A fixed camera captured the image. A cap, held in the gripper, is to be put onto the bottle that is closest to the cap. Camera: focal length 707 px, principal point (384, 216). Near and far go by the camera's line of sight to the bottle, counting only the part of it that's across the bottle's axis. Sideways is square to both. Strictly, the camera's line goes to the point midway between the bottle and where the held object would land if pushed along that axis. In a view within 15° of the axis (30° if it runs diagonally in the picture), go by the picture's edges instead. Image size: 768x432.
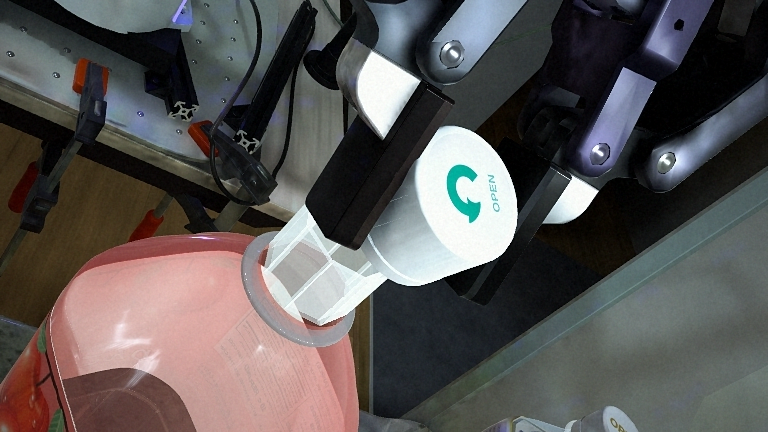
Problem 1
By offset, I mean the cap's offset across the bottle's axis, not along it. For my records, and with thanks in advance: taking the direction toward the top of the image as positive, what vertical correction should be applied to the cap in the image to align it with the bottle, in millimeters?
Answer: +6 mm
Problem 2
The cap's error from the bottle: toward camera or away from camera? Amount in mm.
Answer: Away from camera, 7 mm.
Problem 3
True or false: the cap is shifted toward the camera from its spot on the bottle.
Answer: False
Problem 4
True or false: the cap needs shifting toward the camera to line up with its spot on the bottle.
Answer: True
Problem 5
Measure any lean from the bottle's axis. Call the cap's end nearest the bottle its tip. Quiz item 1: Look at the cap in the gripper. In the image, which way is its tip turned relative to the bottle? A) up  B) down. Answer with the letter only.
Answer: A
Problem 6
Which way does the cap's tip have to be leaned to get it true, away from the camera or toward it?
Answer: Toward
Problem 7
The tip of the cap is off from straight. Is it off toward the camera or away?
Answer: away
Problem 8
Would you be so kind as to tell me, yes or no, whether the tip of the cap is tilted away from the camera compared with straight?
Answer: Yes
